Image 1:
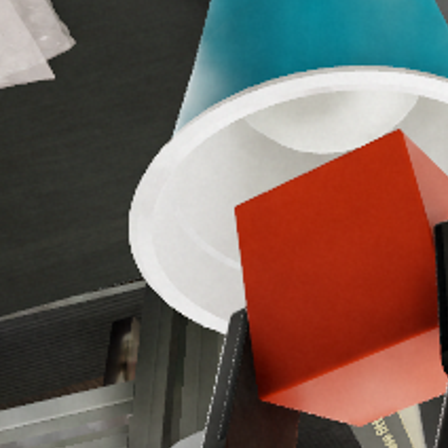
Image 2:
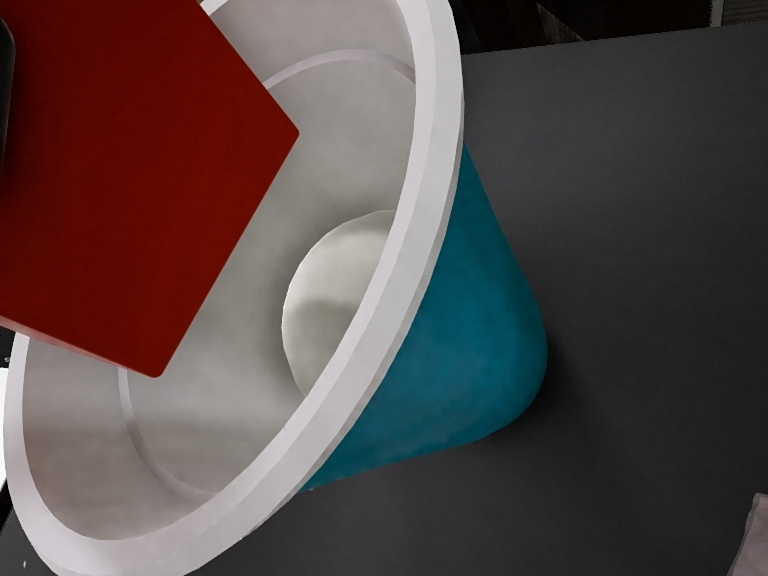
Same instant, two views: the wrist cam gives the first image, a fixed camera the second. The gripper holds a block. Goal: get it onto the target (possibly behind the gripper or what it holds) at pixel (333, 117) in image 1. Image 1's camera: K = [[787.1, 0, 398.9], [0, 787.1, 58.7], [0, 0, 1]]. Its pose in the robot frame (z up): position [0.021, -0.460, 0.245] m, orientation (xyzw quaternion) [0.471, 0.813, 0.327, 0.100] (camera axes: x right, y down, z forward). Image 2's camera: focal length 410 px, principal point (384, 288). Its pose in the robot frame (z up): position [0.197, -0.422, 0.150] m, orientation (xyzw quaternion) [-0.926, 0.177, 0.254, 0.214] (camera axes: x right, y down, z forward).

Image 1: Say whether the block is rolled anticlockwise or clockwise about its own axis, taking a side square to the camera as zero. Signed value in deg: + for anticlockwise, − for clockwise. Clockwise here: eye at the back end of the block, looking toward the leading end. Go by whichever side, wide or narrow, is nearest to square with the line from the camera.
21
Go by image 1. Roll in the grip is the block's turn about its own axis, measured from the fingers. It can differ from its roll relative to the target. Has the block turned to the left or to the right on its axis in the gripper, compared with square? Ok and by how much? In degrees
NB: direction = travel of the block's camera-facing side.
Left, 1°
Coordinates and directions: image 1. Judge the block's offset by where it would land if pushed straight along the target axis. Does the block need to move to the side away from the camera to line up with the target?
Yes
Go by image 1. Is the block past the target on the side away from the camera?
No
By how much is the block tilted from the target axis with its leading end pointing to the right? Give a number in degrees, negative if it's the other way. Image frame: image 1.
-5
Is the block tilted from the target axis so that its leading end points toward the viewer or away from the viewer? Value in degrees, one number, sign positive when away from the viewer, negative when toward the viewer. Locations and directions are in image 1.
-12
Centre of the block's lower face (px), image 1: (358, 200)
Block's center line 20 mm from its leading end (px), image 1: (376, 276)
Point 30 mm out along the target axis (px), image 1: (342, 198)
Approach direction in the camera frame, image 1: [-0.15, -0.63, 0.77]
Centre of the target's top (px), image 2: (324, 290)
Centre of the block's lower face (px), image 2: (165, 242)
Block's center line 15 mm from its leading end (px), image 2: (80, 182)
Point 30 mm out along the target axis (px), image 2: (214, 239)
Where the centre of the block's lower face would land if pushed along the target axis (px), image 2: (305, 299)
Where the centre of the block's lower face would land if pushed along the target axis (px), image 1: (345, 103)
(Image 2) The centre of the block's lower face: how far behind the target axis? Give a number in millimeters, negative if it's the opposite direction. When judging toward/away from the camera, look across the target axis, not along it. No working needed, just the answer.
4.7
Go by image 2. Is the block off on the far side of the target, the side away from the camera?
Yes
